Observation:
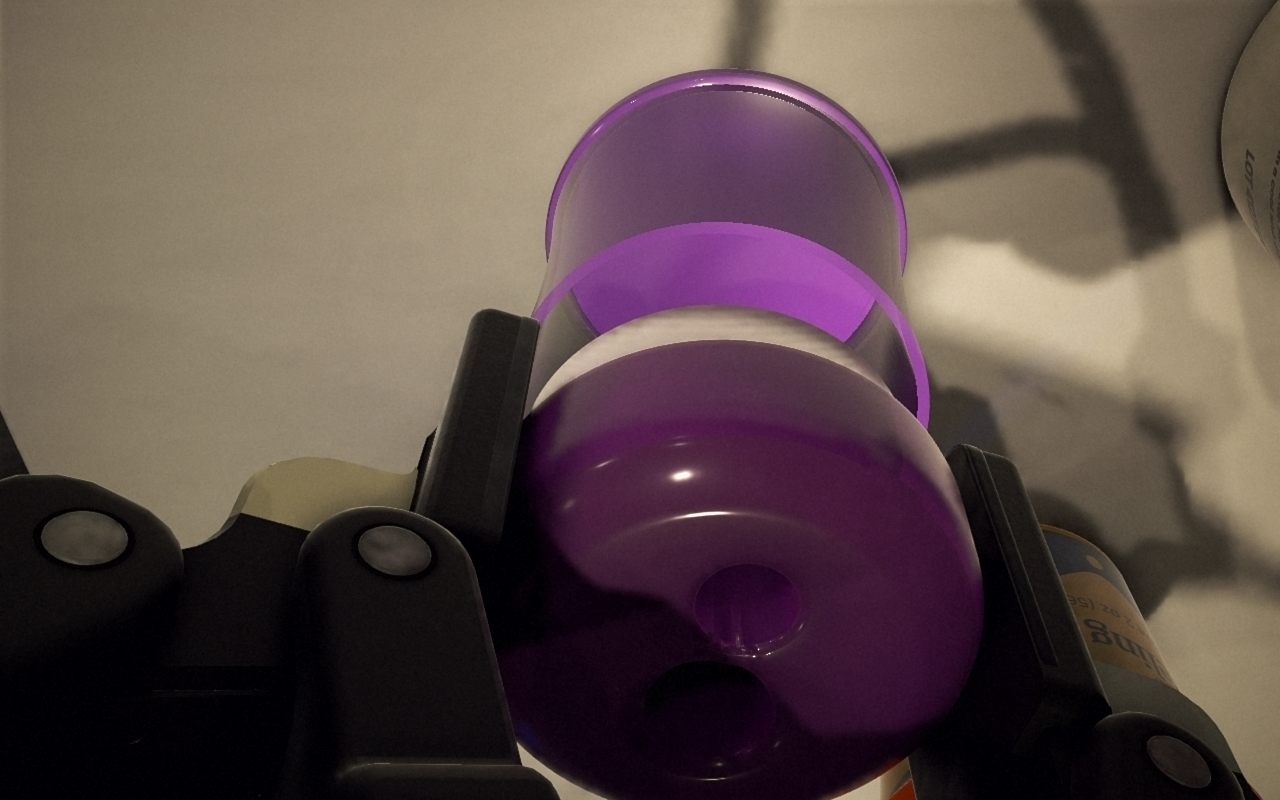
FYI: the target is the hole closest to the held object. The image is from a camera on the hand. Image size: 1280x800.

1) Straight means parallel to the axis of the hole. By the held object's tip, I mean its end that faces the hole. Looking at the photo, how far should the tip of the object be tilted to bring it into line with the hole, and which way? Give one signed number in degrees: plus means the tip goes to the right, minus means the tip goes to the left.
3°
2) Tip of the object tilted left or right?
Left
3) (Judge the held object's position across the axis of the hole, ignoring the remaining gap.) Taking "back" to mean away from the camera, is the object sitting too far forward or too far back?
too far back
